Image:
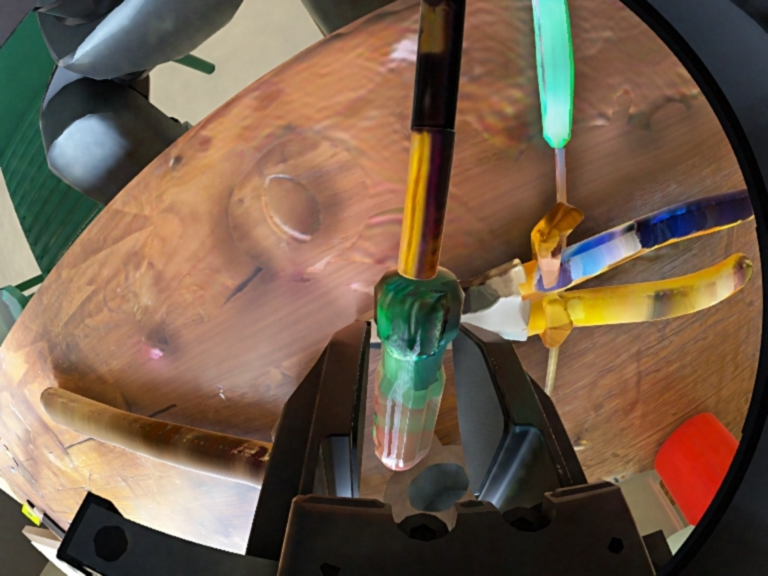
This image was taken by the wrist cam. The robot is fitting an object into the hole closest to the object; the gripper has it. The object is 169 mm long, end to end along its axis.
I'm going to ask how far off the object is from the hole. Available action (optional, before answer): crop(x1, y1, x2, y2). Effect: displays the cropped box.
crop(240, 256, 560, 576)
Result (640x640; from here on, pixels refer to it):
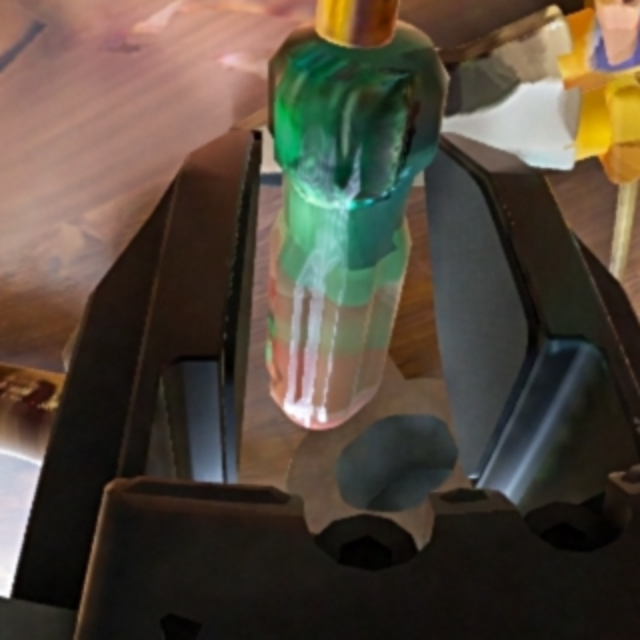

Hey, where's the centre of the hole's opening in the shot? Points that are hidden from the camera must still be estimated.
[395, 461]

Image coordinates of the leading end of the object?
[319, 400]

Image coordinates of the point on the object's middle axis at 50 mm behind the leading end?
[345, 221]

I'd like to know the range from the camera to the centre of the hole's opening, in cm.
16.2 cm

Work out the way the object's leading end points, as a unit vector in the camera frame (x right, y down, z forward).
[-0.05, 0.88, 0.48]

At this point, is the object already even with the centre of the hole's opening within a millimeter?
no

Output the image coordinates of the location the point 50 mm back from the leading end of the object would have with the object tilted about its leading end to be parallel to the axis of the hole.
[226, 205]

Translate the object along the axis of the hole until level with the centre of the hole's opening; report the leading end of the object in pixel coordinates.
[348, 457]

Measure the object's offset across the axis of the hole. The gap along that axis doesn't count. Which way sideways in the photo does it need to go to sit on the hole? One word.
right

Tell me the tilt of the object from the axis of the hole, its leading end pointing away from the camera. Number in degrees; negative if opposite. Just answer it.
16

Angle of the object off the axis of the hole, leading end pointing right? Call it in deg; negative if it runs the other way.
-19

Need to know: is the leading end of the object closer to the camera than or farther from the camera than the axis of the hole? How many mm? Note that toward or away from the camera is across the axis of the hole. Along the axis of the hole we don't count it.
farther, 7 mm
